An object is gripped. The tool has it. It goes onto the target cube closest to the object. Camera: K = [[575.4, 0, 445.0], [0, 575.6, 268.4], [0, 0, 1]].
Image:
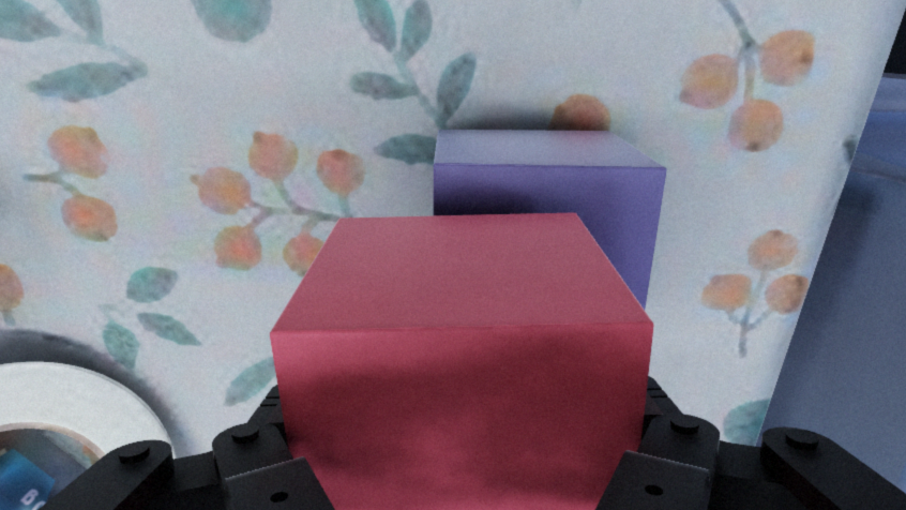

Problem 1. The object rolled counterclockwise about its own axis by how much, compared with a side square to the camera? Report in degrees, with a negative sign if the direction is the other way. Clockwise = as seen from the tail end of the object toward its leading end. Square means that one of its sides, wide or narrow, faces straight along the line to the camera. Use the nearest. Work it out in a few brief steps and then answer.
Across its leading end, its midline runs from (349, 324) to (571, 319)
Square to the camera, that would run from (349, 325) to (571, 318)
So it's rolled about 0°
Final answer: 0
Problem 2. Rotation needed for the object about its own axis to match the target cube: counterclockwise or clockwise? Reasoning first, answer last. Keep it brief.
Across its leading end, its midline runs from (349, 324) to (571, 319)
Matched to the target cube, that would run from (349, 319) to (570, 323)
So it's rolled about 3° counterclockwise
Final answer: clockwise
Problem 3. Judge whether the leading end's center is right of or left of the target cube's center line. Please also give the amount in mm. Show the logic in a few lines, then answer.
Leading end at (459, 321), target cube at (542, 273)
Gap along the axis ≈ 10.7 mm
Pushed straight on, it lands at (459, 306)
Its miss has a component of 87.6 px left
Scale that way ≈ 3.06 px/mm
Offset = 87.6 / 3.06 = 28.6 mm
Final answer: left, 28.6 mm
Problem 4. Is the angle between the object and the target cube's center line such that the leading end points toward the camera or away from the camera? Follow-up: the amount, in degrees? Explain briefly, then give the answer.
If it were straight, the object would be seen about 27° from end-on
It's seen about 27° from end-on
Its tail end leans 27 - 27 = 0°
Final answer: 0°
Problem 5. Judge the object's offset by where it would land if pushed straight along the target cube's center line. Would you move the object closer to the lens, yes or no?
Yes
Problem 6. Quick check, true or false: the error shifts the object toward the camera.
False
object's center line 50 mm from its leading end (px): (463, 419)
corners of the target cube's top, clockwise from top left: (432, 162), (669, 165), (637, 370), (431, 367)
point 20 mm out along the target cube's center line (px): (552, 299)
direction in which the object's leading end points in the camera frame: [0.01, -0.37, 0.93]
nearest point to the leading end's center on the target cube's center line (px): (547, 286)
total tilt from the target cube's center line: 0°
